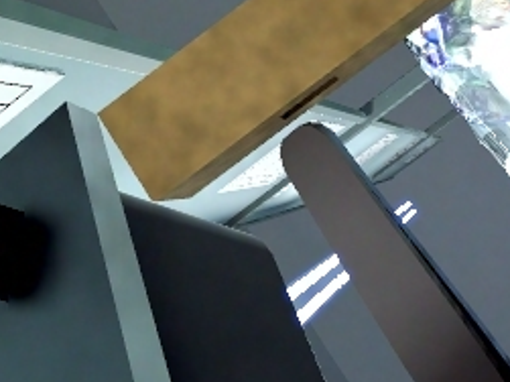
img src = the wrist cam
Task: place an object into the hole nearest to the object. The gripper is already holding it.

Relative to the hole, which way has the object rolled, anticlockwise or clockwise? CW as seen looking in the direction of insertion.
anticlockwise

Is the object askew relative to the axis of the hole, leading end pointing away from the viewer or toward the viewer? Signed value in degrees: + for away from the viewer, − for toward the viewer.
1

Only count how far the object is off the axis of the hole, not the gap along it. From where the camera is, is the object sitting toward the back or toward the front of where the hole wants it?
front

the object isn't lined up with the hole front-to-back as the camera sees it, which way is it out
forward, toward the camera
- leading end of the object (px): (295, 131)
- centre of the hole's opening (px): (309, 98)
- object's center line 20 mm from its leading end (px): (368, 234)
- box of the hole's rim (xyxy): [278, 75, 339, 120]
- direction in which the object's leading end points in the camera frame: [-0.58, -0.78, 0.23]
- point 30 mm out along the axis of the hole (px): (417, 249)
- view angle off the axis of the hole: 78°

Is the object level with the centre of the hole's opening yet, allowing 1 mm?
no
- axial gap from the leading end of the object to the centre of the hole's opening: 3.7 mm
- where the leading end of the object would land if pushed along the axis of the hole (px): (282, 112)
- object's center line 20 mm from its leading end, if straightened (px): (368, 234)
